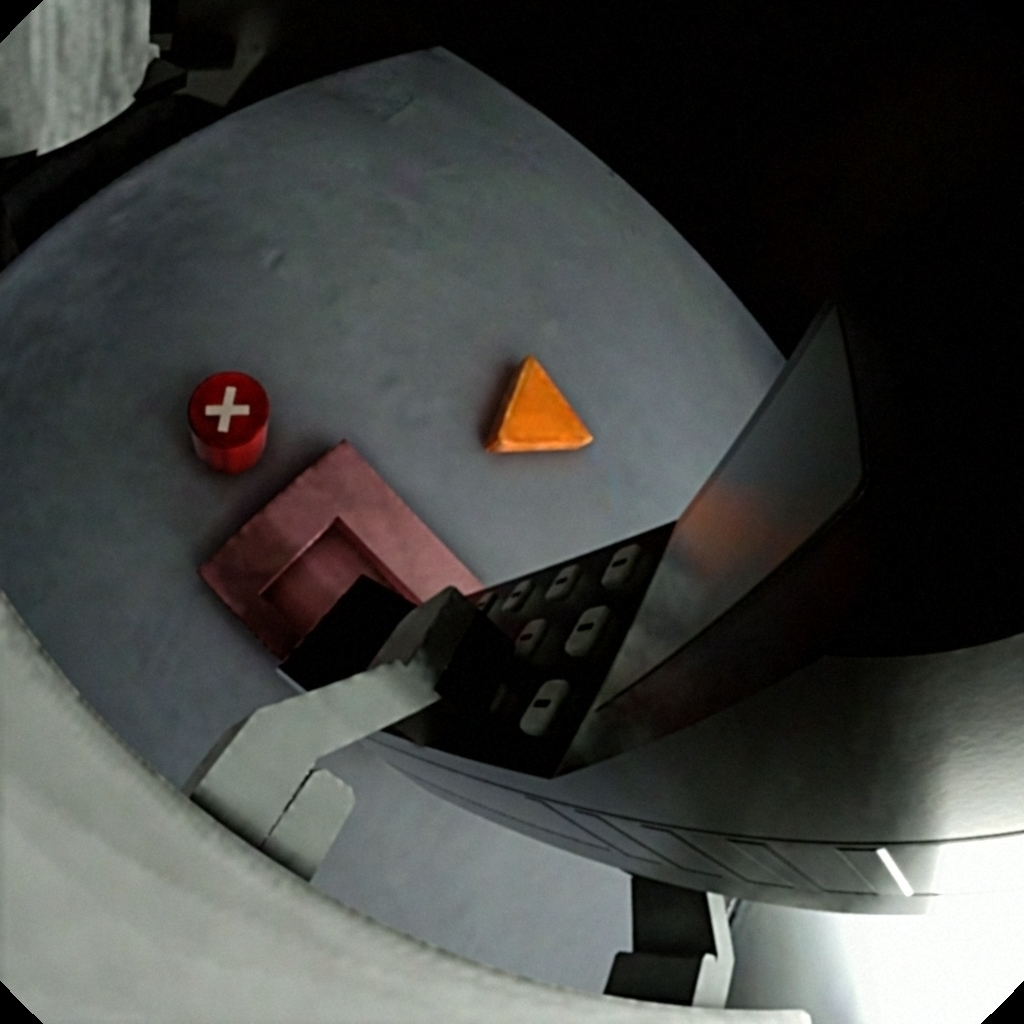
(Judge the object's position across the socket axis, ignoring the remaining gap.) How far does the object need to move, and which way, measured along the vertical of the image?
25 mm toward the top

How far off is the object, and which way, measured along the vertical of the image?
25 mm toward the bottom

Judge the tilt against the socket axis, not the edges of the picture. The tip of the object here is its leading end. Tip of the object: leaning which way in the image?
Left

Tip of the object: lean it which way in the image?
Right

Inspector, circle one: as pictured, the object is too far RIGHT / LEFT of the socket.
Right

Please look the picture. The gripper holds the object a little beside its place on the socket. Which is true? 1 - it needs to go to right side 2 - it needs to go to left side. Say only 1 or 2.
2

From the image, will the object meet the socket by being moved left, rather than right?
Yes

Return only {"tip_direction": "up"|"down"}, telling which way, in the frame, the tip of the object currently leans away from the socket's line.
{"tip_direction": "down"}
